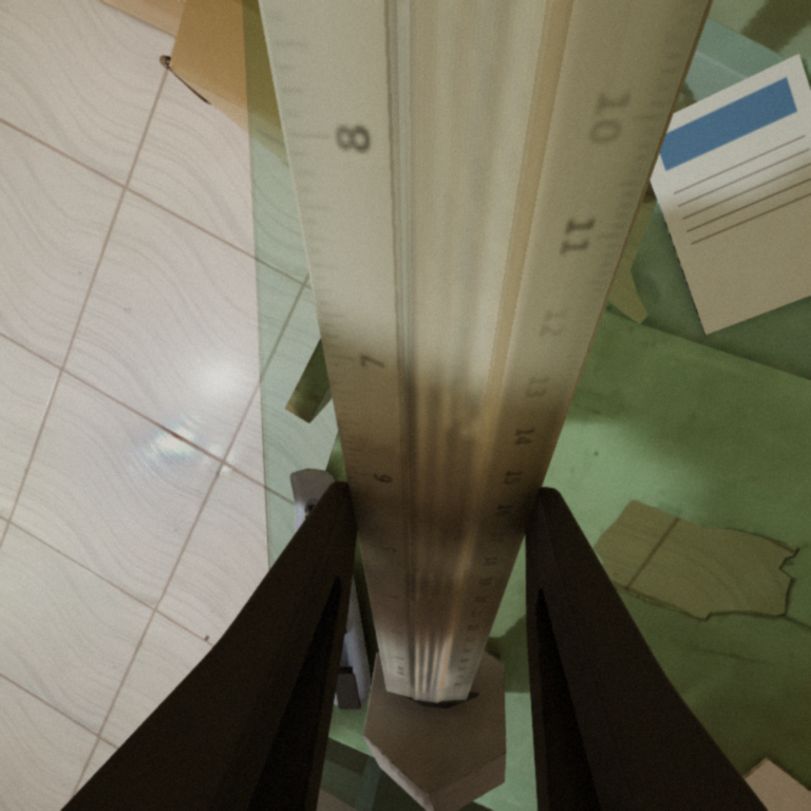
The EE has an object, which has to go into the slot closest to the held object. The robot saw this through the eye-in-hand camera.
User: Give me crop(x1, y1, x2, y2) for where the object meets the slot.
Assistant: crop(250, 490, 550, 790)
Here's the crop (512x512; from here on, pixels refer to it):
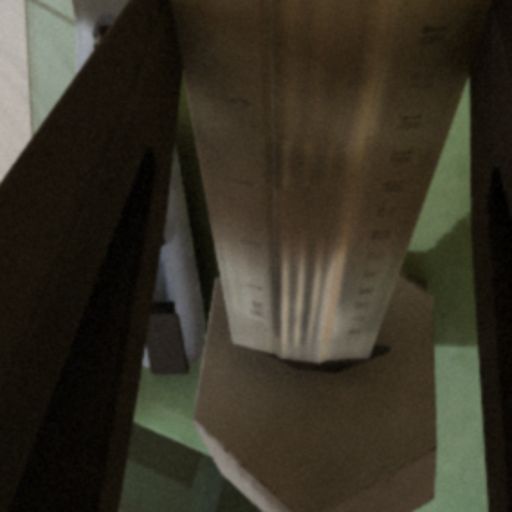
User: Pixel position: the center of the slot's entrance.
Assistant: (316, 355)
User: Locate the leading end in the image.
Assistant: (300, 353)
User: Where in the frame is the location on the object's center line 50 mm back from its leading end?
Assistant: (304, 292)
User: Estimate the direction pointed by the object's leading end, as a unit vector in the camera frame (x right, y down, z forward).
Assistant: [0.02, 0.67, 0.74]
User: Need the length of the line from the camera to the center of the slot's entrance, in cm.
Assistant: 23.8 cm
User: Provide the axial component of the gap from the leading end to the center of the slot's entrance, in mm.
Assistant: 16.0 mm
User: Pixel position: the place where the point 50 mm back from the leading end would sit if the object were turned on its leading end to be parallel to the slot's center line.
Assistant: (276, 258)
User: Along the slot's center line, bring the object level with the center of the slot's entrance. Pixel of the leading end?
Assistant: (306, 377)
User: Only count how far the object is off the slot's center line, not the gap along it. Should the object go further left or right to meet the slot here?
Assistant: right
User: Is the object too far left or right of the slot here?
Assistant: left
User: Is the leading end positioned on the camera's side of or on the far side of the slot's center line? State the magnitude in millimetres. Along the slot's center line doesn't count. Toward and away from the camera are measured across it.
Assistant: Camera's side, 4.0 mm
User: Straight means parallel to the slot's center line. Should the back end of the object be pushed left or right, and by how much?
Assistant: Left, 4°
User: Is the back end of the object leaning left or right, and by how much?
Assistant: Right, 4°
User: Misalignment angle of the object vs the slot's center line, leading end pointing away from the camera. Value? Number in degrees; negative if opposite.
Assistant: 8
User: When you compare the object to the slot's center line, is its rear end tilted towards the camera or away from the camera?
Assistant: Towards
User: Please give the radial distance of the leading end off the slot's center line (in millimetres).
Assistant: 5.5 mm
